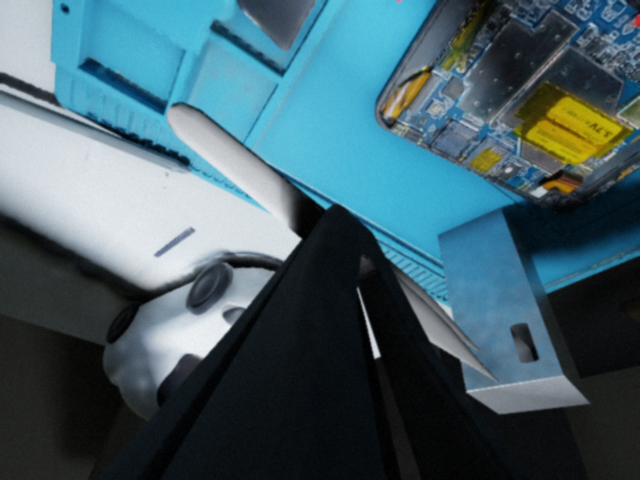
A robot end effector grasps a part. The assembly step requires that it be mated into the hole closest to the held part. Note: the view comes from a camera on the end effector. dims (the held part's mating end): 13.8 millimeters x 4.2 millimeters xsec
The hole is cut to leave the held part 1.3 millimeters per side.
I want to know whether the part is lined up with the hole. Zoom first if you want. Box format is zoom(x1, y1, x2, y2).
zoom(420, 310, 580, 470)
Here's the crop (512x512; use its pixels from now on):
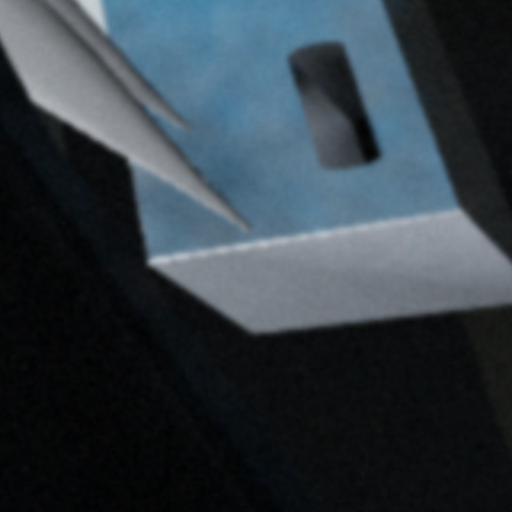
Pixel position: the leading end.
[221, 179]
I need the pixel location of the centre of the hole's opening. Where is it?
[331, 103]
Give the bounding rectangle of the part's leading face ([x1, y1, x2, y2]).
[188, 128, 256, 234]
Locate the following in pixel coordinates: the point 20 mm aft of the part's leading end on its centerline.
[144, 117]
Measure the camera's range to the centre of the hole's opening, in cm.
16.6 cm
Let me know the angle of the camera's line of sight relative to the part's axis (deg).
27.3
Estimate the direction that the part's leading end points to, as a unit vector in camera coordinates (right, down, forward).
[0.68, 0.53, 0.52]
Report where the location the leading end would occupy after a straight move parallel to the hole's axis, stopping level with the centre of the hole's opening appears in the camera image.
[262, 212]
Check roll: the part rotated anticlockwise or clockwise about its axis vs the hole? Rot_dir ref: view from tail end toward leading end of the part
Anticlockwise
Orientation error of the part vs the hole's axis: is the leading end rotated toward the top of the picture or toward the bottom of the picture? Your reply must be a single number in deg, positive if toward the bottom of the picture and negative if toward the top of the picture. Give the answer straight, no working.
-0.5
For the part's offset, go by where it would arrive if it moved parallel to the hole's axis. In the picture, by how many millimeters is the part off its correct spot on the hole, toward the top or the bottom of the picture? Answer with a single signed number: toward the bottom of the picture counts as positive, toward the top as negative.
+10 mm
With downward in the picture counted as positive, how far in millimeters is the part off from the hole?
+10 mm
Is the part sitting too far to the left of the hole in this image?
Yes
